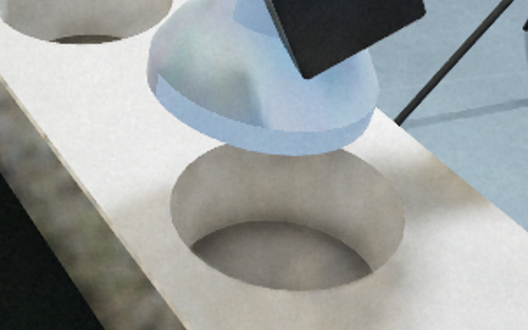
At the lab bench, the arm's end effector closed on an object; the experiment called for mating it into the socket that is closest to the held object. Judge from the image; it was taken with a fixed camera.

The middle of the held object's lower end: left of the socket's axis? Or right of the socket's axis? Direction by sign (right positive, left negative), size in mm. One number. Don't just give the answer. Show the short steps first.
Bottom at (259, 87), socket at (287, 206)
Gap along the axis ≈ 16.6 mm
Pushed straight in, it lands at (252, 172)
Its miss has a component of 38.4 px left
Scale that way ≈ 6.18 px/mm
Offset = 38.4 / 6.18 = 6.2 mm
So: -6.2
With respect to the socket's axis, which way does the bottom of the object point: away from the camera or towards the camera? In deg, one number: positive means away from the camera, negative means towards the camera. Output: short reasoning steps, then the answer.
If it were straight, the object would be seen about 57° from end-on
It's seen about 60° from end-on
Its tail end leans 60 - 57 = 3° away from the camera, so its bottom points towards the camera
So: -3
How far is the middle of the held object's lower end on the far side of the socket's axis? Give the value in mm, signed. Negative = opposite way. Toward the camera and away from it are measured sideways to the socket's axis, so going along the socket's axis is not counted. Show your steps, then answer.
Bottom at (259, 87), socket at (287, 206)
Gap along the axis ≈ 16.6 mm
Pushed straight in, it lands at (252, 172)
Its miss has a component of 30.3 px away from the camera
Scale that way ≈ 3.94 px/mm
Offset = 30.3 / 3.94 = 7.7 mm
So: 7.7
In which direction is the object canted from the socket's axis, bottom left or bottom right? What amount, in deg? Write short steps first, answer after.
Bottom at (259, 87)
10 mm back along its center line: (274, 28)
If it were straight, that would be at (265, 29)
The difference has a component of 9.2 px right
At about 6.86 px/mm, that's 9.2 / 6.86 = 1.3 mm
Its tail end leans asin(1.3 / 10) = 7° that way, so its bottom points left
So: left, 7°
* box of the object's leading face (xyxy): [146, 29, 370, 155]
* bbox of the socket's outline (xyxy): [170, 136, 404, 290]
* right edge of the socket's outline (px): (405, 218)
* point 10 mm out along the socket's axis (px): (293, 156)
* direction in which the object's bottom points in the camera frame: [-0.17, 0.75, 0.64]
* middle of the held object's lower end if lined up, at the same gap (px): (298, 120)
